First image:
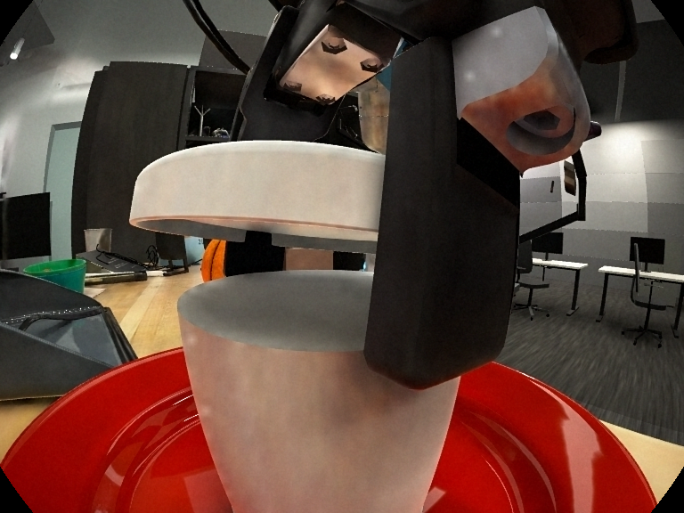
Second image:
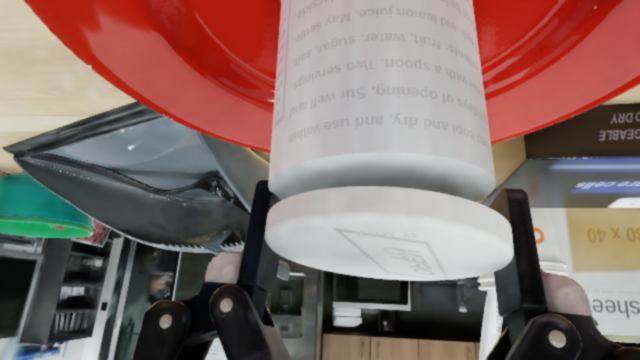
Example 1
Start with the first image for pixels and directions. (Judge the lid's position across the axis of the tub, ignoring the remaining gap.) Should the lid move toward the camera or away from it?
away
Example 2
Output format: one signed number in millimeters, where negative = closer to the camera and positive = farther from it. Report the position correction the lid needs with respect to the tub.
4.3
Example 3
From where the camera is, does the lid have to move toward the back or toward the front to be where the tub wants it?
back
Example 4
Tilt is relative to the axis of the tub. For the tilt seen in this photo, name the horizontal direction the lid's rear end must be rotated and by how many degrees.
Left, 4.6°
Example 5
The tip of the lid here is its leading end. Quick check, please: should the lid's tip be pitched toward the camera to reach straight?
No
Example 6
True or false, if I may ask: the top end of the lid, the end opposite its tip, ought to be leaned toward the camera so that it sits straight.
True
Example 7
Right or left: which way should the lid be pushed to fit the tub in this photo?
It should be pushed to the right.
